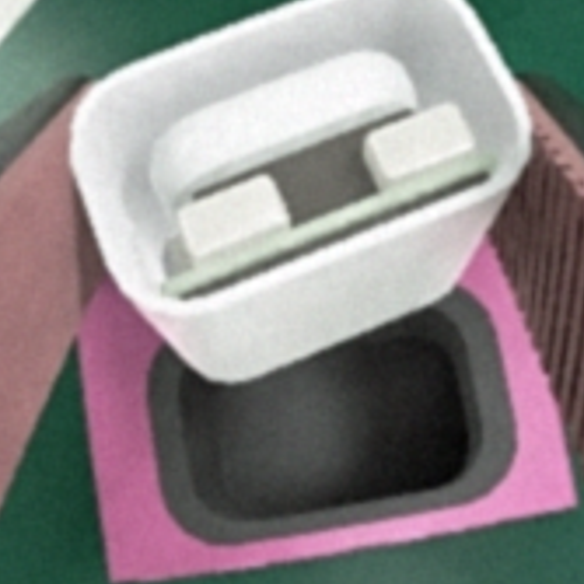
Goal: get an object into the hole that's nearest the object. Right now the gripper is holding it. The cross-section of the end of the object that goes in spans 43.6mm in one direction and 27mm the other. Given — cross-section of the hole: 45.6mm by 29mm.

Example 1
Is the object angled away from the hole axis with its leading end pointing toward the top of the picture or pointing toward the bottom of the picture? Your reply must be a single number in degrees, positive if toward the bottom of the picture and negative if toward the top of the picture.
1

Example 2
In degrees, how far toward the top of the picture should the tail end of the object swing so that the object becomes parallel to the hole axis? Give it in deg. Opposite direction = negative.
-1

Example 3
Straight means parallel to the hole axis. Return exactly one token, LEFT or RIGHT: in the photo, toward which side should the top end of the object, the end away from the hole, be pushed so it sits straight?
LEFT

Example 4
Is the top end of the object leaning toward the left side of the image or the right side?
Right side

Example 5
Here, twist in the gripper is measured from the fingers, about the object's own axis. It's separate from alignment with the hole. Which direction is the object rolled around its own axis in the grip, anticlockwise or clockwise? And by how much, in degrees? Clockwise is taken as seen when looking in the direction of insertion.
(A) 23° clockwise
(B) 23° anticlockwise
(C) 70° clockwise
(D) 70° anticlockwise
B

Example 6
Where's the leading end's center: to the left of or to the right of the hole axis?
Left

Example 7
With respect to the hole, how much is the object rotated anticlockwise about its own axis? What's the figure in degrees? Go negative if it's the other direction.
13

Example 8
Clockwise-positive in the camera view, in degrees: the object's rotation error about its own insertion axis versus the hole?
-13°

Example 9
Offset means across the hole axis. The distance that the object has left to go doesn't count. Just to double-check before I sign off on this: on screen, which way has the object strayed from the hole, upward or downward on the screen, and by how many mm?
Upward, 21.0 mm

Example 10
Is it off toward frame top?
Yes

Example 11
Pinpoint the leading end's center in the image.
(307, 260)

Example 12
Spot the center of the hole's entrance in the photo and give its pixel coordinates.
(327, 413)

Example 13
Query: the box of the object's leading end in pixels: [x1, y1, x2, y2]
[157, 146, 457, 383]

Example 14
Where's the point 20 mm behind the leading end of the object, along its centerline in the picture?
(304, 215)

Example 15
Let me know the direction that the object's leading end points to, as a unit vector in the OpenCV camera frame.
[0.01, 0.26, 0.96]

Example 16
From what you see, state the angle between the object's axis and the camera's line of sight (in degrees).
16

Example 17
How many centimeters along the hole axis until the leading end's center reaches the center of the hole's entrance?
Can't tell exactly from nearly end-on: about 0.00 to 1.30 cm. A look from the side would settle it.

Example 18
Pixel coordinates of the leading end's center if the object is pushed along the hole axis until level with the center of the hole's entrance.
(314, 279)
